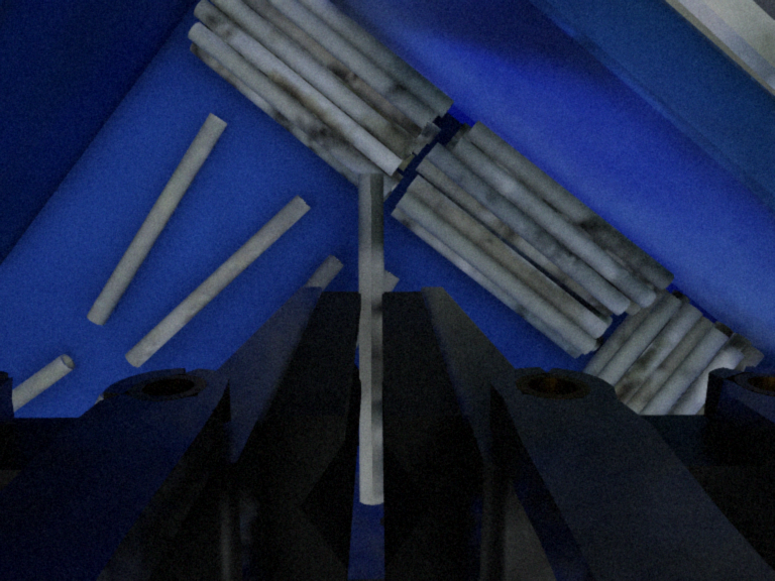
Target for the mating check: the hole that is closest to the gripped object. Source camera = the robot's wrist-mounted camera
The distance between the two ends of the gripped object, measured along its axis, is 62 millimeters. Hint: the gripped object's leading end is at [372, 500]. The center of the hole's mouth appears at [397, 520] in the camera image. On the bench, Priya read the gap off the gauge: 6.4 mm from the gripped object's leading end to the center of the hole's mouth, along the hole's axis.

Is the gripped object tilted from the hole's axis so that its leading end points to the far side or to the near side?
near side
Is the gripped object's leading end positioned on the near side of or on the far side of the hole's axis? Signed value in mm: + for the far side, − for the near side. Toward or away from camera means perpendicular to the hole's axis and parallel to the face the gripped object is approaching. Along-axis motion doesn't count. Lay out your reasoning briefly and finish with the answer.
Leading end at [372, 500], hole at [397, 520]
Gap along the axis ≈ 6.4 mm
Pushed straight in, it lands at [373, 532]
Its miss has a component of 10.5 px to the near side
Scale that way ≈ 2.35 px/mm
Offset = 10.5 / 2.35 = 4.5 mm
Answer: -4.5
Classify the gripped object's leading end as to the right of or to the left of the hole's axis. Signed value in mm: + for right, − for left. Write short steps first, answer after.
Leading end at [372, 500], hole at [397, 520]
Gap along the axis ≈ 6.4 mm
Pushed straight in, it lands at [373, 532]
Its miss has a component of 24.6 px left
Scale that way ≈ 5.1 px/mm
Offset = 24.6 / 5.1 = 4.8 mm
Answer: -4.8
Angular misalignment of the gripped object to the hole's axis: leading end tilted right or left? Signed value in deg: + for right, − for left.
-1
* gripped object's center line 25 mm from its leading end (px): [371, 370]
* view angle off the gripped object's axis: 70°
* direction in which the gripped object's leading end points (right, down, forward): [0.01, 1.00, 0.03]
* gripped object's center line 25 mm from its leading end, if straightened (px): [367, 371]
